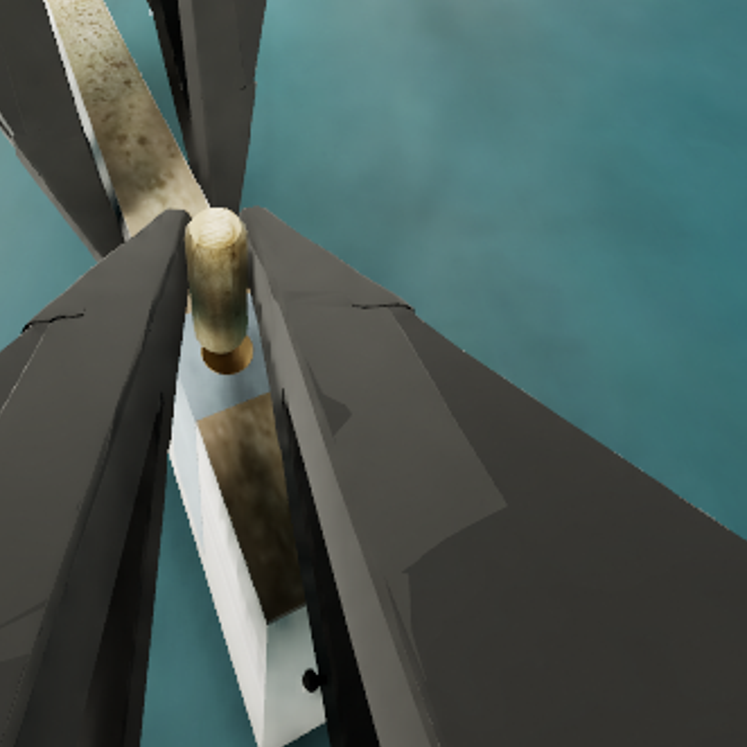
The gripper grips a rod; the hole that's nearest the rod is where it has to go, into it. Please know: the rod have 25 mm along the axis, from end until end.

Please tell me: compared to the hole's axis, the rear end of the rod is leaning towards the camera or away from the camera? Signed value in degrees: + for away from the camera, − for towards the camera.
-6.3
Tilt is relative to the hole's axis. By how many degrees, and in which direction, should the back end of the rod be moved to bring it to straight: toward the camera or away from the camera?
6.3°, away from the camera
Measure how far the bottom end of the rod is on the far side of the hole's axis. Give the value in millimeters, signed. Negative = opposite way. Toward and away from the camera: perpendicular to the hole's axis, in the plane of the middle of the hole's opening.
-0.3
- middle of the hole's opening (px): (227, 350)
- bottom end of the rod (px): (221, 332)
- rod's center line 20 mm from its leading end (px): (216, 250)
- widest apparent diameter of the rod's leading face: 53 px
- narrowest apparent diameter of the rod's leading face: 50 px
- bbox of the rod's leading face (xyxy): [194, 308, 247, 358]
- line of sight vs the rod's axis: 29.3°
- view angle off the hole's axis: 34.3°
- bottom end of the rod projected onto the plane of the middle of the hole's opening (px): (221, 352)
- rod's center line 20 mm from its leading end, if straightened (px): (216, 237)
